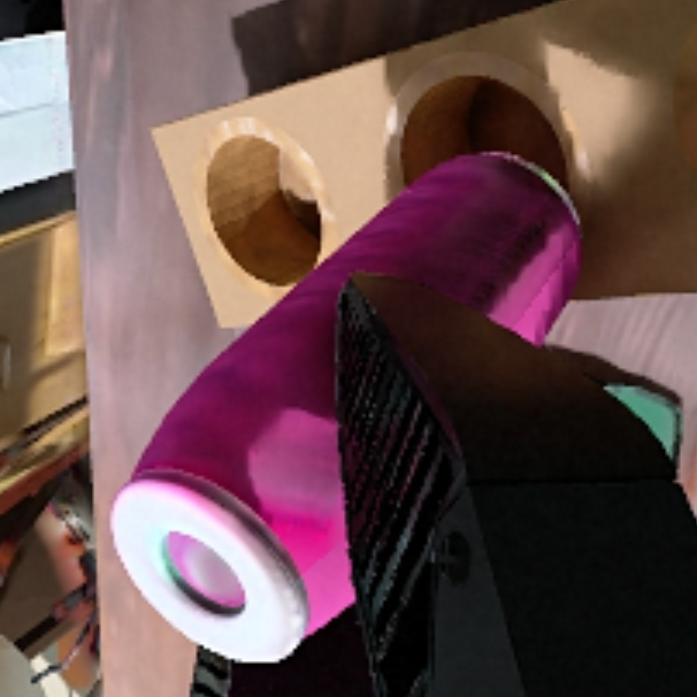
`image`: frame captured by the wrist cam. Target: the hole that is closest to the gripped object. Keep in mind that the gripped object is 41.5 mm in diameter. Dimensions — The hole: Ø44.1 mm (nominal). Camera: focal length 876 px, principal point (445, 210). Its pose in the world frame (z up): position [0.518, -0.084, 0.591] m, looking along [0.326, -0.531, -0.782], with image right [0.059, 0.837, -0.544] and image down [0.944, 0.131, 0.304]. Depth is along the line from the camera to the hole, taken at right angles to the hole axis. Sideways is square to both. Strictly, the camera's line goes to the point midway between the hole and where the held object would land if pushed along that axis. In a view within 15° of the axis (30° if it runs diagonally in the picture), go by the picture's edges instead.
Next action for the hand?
Swing the gripped object's rear end 9° toward the top of the picture and 3° to the far side, pivoting on its leading end. Move the gripped object 13.7 mm toward the top of the picture. Then guide it straight in.
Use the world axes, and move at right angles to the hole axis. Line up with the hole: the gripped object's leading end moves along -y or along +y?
-y
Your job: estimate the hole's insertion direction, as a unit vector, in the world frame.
[0.00, 0.00, -1.00]
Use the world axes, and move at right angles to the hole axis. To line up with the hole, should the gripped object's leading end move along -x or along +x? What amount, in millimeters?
11.3 mm -x
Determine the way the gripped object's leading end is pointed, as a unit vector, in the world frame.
[-0.11, -0.12, -0.99]
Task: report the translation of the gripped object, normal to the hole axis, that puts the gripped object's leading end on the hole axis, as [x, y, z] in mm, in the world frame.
[-11.3, -7.7, 0.0]
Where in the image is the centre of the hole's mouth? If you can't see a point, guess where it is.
(479, 171)
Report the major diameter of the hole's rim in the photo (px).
195
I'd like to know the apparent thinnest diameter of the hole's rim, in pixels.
159
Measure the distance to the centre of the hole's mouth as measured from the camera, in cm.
19.9 cm
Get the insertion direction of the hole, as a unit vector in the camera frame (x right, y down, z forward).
[0.54, -0.30, 0.78]
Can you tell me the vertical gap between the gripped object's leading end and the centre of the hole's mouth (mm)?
3.5
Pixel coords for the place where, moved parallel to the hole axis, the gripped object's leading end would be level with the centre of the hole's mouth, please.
(511, 223)
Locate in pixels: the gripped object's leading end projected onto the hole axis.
(471, 175)
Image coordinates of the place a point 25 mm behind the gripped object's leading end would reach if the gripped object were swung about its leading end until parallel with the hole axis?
(442, 267)
